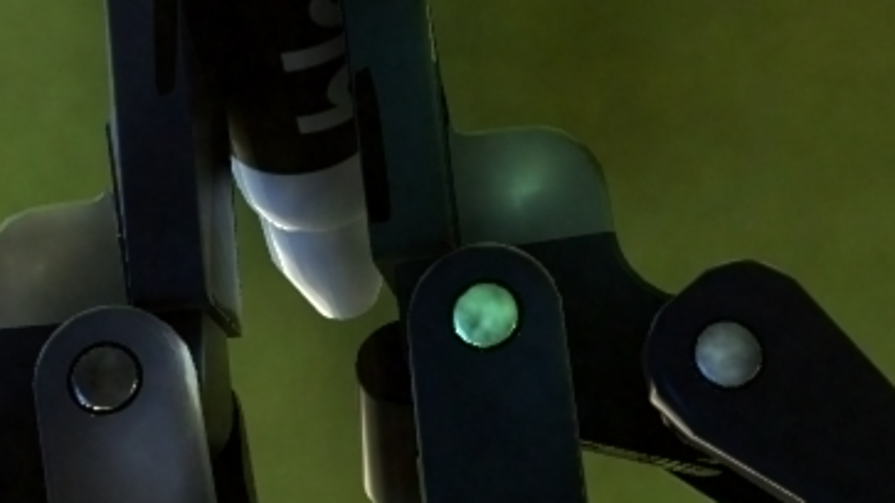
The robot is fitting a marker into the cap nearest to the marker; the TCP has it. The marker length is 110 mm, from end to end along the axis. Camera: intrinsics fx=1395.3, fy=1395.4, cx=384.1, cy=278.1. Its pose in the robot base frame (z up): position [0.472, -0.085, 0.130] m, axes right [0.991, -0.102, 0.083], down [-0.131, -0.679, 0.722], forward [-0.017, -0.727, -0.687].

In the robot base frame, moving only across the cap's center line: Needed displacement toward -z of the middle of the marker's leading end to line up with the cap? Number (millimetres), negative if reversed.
3.4

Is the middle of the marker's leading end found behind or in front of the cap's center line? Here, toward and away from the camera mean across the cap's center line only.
in front

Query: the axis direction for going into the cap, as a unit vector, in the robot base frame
[0.00, -1.00, 0.02]

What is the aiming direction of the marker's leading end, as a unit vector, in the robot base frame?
[0.03, -1.00, -0.03]

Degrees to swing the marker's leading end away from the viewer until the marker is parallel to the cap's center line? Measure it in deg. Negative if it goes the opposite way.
-2.5

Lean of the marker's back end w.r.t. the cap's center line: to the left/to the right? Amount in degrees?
left, 2.1°

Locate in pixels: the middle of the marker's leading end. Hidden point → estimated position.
(345, 293)

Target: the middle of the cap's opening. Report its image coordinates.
(412, 361)

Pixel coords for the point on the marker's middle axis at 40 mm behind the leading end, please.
(282, 29)

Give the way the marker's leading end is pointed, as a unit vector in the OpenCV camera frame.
[0.13, 0.65, 0.75]

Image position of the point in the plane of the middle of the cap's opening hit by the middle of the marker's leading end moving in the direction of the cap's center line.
(362, 388)

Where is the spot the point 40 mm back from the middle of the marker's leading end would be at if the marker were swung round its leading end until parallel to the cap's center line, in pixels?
(295, 15)

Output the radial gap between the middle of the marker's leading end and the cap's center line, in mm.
7.6 mm
